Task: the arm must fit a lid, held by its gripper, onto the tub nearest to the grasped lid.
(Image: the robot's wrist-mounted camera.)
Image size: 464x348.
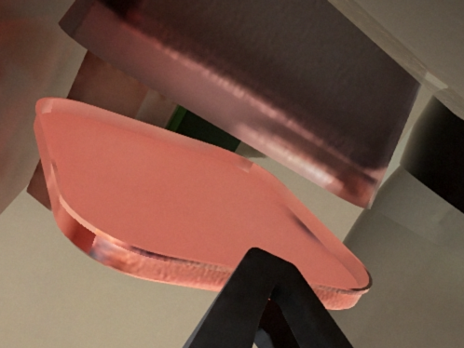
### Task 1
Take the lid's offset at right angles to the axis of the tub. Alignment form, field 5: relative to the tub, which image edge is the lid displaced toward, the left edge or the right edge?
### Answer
Right edge

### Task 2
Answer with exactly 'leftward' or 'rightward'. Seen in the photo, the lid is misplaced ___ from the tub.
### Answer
rightward

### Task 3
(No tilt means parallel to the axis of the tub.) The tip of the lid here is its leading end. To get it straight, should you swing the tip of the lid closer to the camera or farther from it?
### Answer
farther

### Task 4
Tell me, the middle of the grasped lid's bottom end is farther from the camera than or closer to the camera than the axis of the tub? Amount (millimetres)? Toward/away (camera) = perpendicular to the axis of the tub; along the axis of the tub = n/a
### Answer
Unclear from this view: somewhere between 6.0 mm closer and 5.0 mm farther. A closer look or another angle would help.

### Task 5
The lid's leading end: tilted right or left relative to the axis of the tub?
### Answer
left

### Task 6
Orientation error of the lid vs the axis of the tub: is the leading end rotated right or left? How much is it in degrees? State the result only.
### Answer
5.9° left

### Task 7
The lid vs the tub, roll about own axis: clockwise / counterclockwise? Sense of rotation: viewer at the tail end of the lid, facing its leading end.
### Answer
clockwise

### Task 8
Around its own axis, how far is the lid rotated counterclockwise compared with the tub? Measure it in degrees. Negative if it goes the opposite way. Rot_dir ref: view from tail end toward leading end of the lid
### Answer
-20.7

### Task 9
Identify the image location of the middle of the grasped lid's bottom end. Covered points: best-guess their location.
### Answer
[201, 184]

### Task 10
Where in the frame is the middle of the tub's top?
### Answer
[222, 100]

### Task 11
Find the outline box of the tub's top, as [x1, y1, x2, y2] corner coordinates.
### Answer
[37, 13, 389, 227]

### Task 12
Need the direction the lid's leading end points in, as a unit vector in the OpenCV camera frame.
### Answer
[0.41, -0.81, -0.42]

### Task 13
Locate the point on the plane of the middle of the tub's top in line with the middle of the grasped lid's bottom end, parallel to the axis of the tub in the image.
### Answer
[242, 113]
